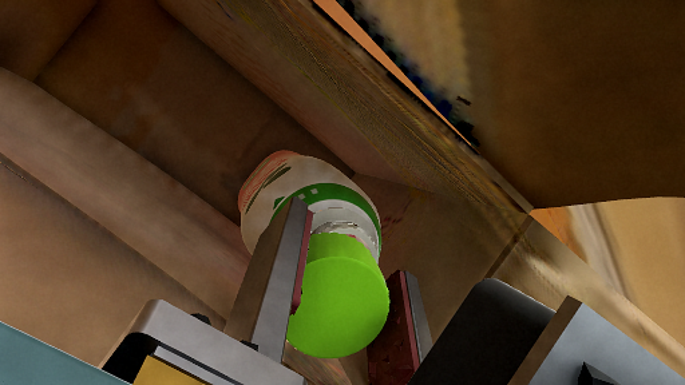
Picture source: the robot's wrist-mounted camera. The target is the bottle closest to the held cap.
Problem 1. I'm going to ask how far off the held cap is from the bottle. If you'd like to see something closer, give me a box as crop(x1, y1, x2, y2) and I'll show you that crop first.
crop(210, 160, 420, 370)
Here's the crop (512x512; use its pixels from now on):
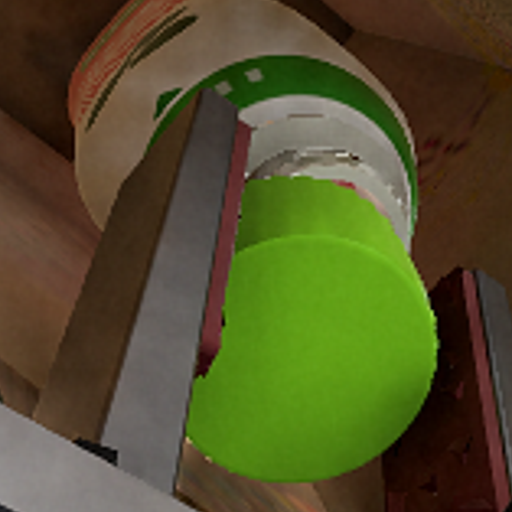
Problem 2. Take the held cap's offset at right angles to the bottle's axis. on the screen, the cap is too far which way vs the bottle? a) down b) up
b
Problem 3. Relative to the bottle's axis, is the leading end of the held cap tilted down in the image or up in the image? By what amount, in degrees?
8 degrees up
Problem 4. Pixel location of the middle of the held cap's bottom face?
(284, 297)
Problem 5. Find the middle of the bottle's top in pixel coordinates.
(327, 250)
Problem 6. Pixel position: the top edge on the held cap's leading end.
(285, 173)
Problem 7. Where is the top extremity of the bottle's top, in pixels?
(327, 164)
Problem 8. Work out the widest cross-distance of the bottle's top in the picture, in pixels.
174
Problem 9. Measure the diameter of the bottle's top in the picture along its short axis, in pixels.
160
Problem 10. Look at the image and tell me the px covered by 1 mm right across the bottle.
6.8
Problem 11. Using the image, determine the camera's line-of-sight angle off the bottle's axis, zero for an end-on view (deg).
21
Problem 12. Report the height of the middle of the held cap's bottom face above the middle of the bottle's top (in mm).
23.3
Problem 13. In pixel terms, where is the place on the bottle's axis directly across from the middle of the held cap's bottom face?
(371, 300)
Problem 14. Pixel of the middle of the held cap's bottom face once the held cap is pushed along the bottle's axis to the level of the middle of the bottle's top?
(251, 246)
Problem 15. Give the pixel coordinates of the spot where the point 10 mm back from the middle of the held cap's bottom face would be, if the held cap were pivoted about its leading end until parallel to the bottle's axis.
(302, 324)
